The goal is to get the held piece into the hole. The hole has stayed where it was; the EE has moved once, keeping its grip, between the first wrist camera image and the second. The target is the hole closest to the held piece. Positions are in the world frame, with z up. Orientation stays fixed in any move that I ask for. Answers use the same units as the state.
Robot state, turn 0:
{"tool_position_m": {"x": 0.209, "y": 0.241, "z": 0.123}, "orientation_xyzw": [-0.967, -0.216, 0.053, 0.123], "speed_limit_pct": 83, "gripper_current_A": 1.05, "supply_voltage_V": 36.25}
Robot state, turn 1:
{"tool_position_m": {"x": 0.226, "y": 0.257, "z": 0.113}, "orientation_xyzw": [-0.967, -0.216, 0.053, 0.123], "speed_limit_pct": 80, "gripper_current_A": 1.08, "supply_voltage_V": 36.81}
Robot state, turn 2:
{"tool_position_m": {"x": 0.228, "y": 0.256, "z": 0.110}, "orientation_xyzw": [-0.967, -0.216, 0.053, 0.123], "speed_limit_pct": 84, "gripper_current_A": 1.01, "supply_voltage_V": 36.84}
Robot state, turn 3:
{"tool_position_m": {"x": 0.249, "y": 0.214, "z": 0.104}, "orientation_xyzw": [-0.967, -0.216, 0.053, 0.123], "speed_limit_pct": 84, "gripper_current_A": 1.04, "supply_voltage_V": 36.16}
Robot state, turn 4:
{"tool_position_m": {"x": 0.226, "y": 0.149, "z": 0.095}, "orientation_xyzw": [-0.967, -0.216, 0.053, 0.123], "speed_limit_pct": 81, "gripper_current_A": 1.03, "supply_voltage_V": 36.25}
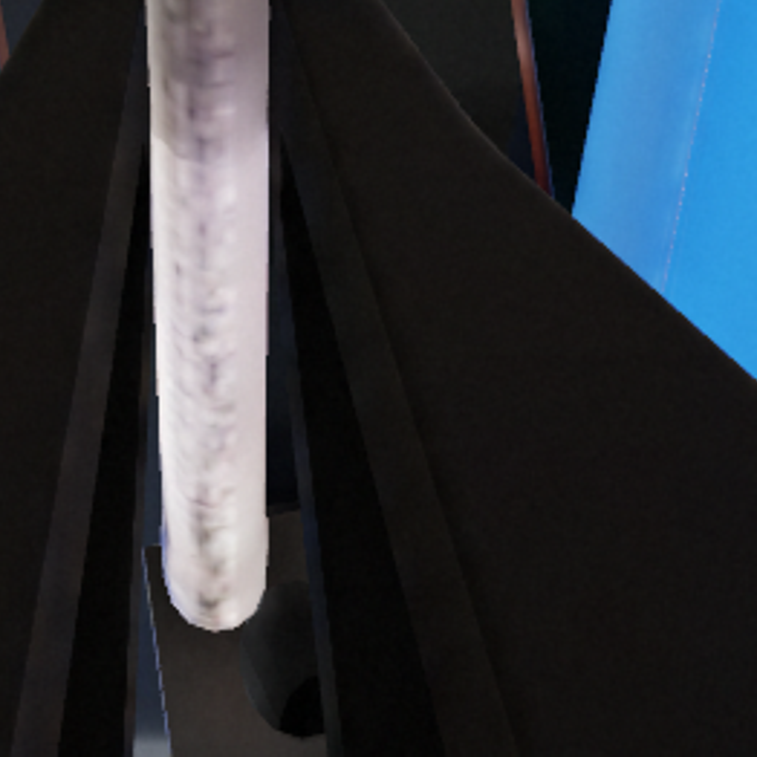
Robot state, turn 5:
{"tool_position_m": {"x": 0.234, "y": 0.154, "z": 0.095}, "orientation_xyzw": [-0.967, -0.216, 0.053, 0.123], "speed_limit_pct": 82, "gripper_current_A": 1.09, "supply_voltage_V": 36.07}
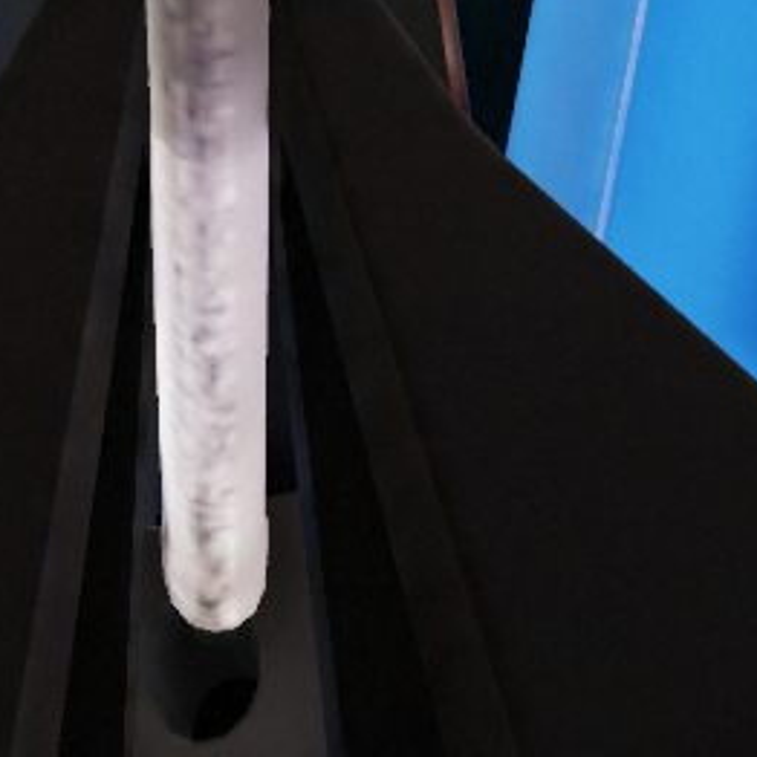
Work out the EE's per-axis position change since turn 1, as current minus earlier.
{"x": 0.008, "y": -0.103, "z": -0.018}
